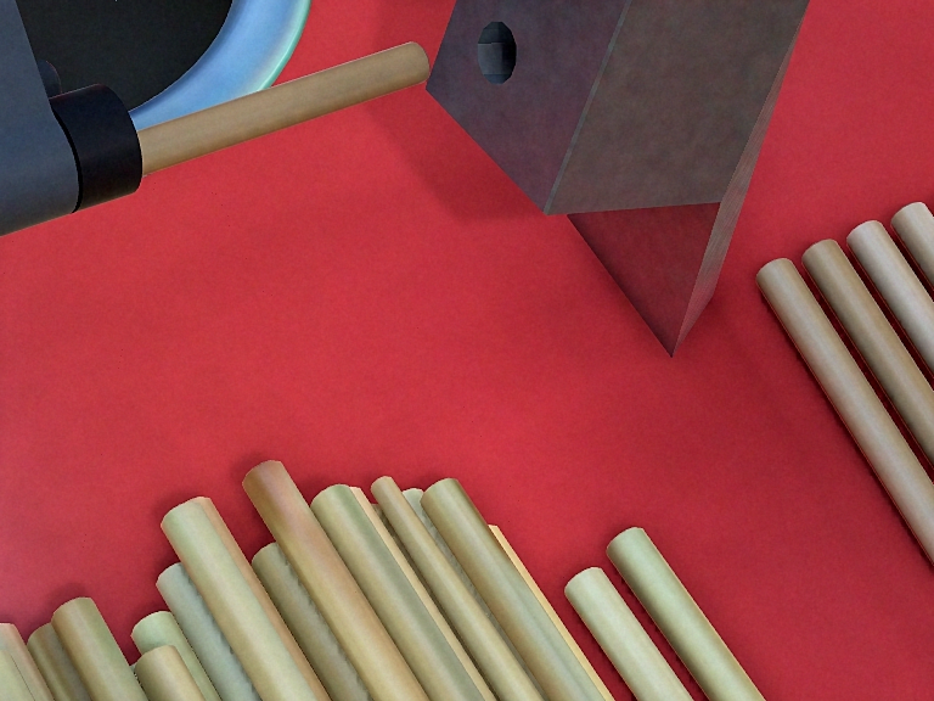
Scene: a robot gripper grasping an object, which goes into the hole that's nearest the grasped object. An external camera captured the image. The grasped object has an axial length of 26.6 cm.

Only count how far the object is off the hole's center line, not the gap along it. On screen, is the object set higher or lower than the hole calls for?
lower

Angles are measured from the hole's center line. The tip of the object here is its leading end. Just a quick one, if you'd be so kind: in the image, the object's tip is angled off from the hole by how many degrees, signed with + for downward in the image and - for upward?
-14°

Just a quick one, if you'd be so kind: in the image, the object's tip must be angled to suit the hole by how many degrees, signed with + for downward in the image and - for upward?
+14°

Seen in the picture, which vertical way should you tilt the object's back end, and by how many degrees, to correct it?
Up, 14°

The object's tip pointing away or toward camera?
toward

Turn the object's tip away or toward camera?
away

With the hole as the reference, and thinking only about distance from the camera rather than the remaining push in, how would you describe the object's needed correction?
Closer to the camera

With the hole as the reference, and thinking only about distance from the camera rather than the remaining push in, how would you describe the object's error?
Further from the camera than the target
